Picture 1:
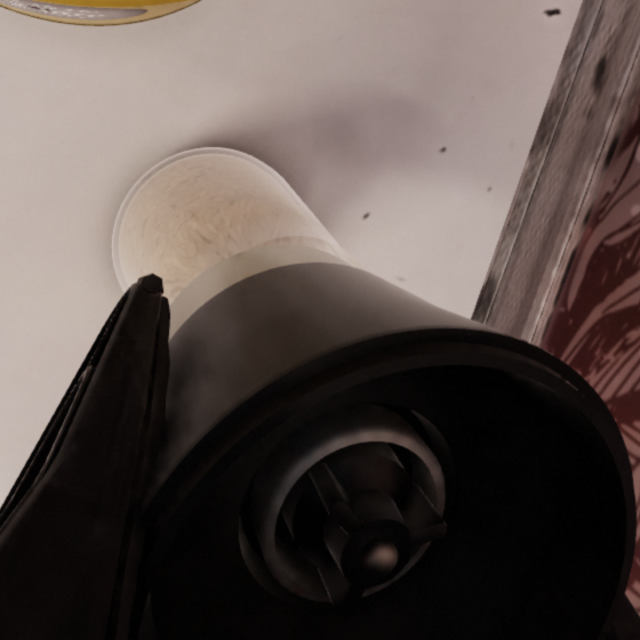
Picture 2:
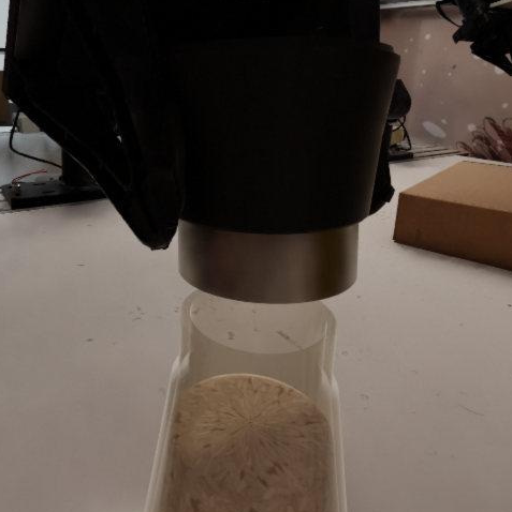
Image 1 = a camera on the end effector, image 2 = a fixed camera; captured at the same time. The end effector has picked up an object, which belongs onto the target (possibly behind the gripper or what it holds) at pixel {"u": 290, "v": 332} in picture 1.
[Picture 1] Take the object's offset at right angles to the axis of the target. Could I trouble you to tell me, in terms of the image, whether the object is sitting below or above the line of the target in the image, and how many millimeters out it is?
Below, 1.8 mm

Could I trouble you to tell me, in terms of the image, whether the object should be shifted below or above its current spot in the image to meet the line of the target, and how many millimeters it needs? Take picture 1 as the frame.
Above, 1.8 mm

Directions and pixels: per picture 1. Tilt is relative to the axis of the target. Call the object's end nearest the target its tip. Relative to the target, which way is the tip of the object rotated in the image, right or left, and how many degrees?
Right, 2 degrees

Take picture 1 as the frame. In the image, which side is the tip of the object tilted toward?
Right

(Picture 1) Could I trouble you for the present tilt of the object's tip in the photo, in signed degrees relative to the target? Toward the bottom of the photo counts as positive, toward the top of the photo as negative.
-4°

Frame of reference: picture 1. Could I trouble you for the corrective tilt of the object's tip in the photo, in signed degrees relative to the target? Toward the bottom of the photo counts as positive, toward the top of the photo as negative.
+4°

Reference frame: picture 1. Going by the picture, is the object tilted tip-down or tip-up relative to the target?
tip-up

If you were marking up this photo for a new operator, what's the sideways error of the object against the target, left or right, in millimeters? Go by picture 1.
Left, 6.6 mm
